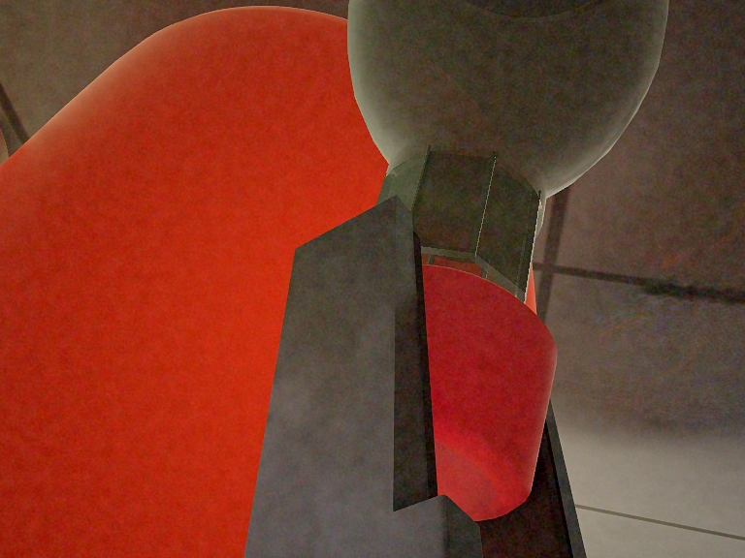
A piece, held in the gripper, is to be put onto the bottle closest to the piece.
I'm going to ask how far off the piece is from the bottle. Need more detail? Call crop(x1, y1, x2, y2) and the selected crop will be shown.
crop(340, 180, 660, 500)
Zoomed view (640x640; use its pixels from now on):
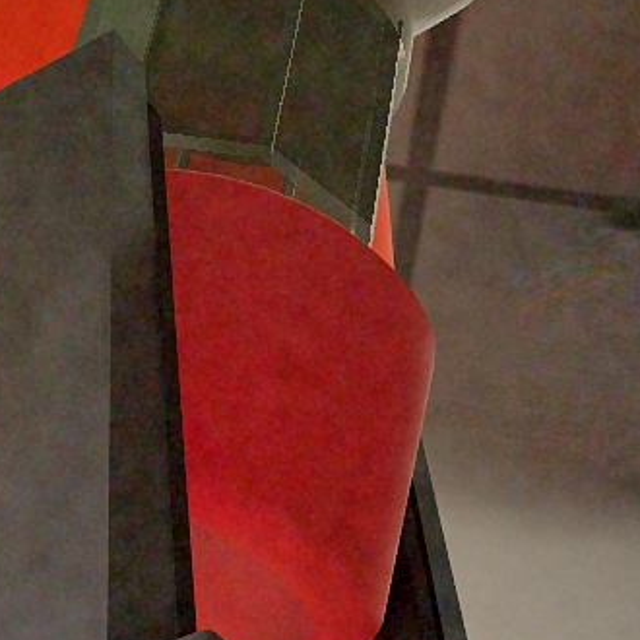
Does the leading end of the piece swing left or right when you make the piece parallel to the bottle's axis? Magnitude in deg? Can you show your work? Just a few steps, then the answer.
Leading end at (216, 294)
10 mm back along its center line: (180, 413)
If it were straight, that would be at (190, 414)
The difference has a component of 9.5 px left
At about 14.87 px/mm, that's 9.5 / 14.87 = 0.6 mm
Its back end leans asin(0.6 / 10) = 3° that way, so its leading end points right
Answer: left, 3°
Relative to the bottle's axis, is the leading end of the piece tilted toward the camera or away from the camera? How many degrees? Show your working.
If it were straight, the piece would be seen about 56° from end-on
It's seen about 57° from end-on
Its back end leans 57 - 56 = 1° away from the camera, so its leading end points toward the camera
Answer: toward, 1°
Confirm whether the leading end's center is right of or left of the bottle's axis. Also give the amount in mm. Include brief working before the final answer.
Leading end at (216, 294), bottle at (198, 244)
Gap along the axis ≈ 4.1 mm
Pushed straight on, it lands at (226, 248)
Its miss has a component of 27.9 px right
Scale that way ≈ 13.82 px/mm
Offset = 27.9 / 13.82 = 2.0 mm
Answer: right, 2.0 mm
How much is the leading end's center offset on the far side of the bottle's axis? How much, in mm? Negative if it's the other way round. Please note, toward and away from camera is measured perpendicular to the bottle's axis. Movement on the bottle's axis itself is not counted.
-0.2
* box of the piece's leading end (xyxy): [12, 154, 431, 413]
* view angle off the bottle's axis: 55°
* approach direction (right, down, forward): [0.23, -0.78, 0.59]
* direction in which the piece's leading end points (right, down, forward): [0.29, -0.77, 0.57]
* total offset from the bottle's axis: 2.0 mm
